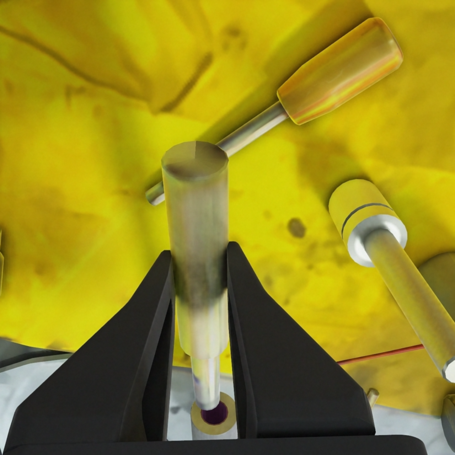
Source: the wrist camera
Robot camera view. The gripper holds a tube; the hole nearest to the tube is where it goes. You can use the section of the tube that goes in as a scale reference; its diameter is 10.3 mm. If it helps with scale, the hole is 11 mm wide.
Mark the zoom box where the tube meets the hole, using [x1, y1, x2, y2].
[130, 285, 300, 455]
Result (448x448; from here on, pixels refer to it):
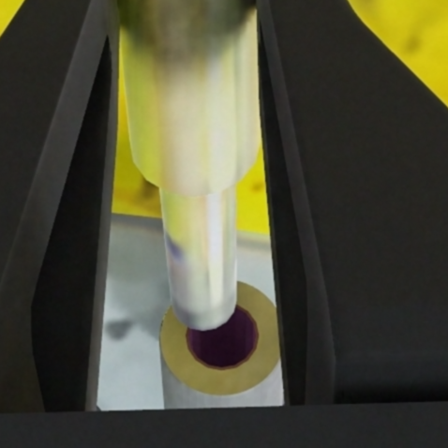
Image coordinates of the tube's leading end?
(203, 302)
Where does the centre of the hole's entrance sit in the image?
(222, 335)
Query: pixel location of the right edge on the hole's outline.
(255, 334)
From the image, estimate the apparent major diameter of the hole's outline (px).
67 px
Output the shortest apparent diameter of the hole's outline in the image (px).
62 px
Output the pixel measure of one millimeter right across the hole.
6.0
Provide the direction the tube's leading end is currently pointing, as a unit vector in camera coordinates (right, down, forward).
[0.00, 0.74, 0.67]
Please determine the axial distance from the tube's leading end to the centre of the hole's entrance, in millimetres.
22.3 mm
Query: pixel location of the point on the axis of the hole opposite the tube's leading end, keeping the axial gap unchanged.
(221, 265)
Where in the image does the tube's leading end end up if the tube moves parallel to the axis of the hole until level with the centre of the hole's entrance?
(206, 371)
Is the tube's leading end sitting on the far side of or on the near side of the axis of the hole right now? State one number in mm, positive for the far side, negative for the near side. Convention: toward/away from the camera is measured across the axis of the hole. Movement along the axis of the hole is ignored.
-6.2
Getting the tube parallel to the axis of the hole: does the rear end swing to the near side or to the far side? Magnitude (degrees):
near side, 1.3 degrees
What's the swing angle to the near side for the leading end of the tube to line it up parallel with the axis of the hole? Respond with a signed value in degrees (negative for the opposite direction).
-1.3
